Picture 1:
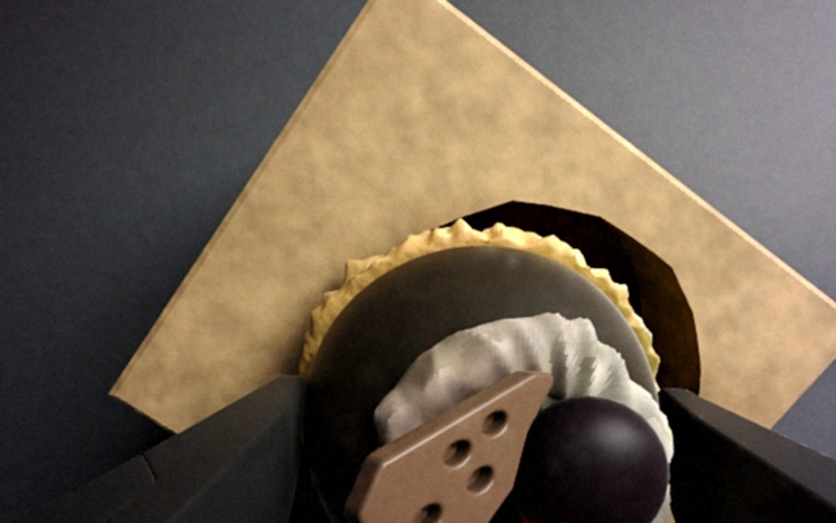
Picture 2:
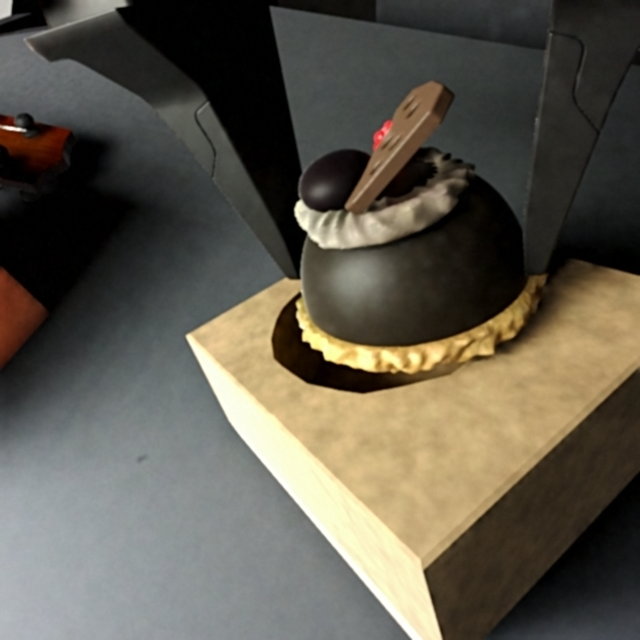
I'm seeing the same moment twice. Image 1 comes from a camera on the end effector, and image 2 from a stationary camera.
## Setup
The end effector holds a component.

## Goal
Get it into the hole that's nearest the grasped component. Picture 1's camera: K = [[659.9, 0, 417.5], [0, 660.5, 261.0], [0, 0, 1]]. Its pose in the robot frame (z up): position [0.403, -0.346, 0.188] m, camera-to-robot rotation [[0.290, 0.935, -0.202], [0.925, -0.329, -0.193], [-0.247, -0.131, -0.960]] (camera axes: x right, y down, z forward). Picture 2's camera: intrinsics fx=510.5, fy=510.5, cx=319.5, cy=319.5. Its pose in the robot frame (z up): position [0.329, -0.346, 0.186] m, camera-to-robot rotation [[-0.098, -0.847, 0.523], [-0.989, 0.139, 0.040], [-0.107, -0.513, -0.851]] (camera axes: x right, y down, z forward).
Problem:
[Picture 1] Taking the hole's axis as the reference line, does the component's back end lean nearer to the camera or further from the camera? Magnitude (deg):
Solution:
0.6° nearer

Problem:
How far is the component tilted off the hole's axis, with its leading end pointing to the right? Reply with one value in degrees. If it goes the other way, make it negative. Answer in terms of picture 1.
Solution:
-0.2

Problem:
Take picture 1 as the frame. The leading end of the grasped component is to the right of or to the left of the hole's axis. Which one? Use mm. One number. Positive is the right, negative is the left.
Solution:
-9.2

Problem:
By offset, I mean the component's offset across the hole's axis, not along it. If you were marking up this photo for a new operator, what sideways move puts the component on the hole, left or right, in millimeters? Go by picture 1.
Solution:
Right, 9.2 mm
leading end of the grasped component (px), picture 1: (471, 394)
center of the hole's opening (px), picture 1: (520, 380)
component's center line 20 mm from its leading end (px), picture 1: (483, 449)
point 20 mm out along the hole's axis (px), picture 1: (541, 433)
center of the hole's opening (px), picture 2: (384, 309)
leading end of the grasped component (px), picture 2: (416, 297)
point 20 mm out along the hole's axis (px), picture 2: (369, 247)
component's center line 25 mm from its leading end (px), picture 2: (400, 214)
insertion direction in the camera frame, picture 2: [0.26, 0.80, 0.54]
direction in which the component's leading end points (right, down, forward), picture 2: [0.26, 0.79, 0.55]
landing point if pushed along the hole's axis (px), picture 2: (418, 305)
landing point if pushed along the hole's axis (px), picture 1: (470, 387)

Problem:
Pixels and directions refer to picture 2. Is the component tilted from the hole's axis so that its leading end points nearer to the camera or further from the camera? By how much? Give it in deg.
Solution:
0.6° further
